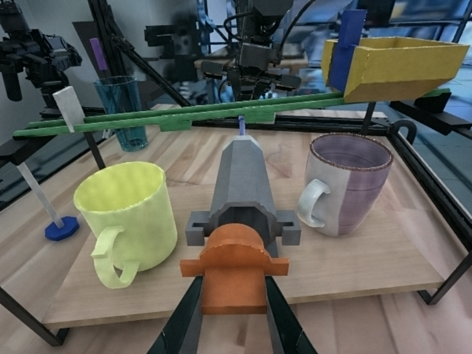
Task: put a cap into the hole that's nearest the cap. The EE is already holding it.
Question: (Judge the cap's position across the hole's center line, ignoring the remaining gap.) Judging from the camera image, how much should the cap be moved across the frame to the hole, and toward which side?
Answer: 5.5 mm toward the right

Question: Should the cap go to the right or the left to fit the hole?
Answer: It should go to the right.

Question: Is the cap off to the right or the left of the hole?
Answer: It's off to the left.

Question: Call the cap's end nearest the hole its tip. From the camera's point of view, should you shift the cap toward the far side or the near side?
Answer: The near side

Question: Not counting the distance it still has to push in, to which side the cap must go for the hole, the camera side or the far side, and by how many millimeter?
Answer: To the camera side, 3.0 mm.

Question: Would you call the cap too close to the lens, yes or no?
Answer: No

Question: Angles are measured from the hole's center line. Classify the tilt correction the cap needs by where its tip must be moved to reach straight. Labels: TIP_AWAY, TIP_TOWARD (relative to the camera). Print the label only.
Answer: TIP_AWAY

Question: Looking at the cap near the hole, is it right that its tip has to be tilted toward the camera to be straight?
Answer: No
